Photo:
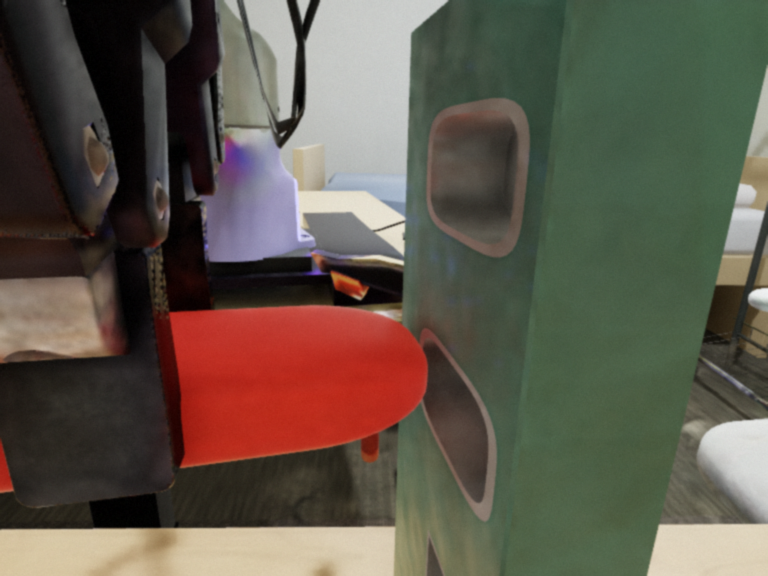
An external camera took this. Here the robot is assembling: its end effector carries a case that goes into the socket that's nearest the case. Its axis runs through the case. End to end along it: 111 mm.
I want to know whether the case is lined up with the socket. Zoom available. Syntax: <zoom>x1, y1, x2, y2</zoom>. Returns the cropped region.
<zoom>170, 106, 640, 576</zoom>
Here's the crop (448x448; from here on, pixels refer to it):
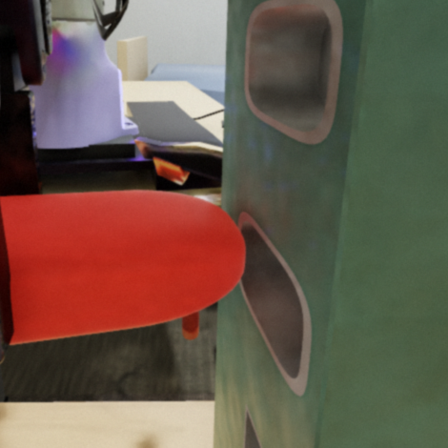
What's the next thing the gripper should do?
Shift the case 11 mm toward the bottom of the picture and 9 mm toward the viewer. Then slide it straight in.
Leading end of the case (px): x=237, y=240
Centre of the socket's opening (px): x=265, y=288
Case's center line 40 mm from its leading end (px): x=55, y=256
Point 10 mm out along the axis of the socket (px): x=217, y=293
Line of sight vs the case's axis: 75.6 degrees
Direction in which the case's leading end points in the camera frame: [0.98, -0.06, 0.19]
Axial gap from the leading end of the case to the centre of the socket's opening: 3 mm
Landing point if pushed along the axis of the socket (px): x=247, y=240
